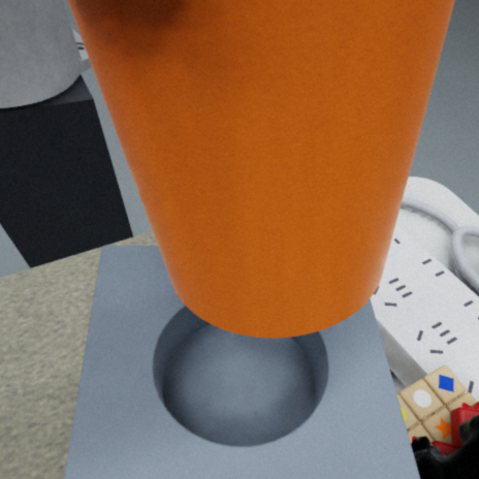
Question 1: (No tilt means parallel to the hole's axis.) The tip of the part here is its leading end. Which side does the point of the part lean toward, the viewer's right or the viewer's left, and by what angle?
The viewer's right, 9°
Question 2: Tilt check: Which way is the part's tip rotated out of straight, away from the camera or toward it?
The tip is rotated 5° toward the camera.
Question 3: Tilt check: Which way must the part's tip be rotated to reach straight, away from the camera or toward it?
The tip must be rotated 5° away from the camera.
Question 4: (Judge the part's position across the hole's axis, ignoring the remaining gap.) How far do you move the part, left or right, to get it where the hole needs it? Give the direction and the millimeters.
5.0 mm left
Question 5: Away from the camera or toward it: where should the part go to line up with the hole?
Toward it
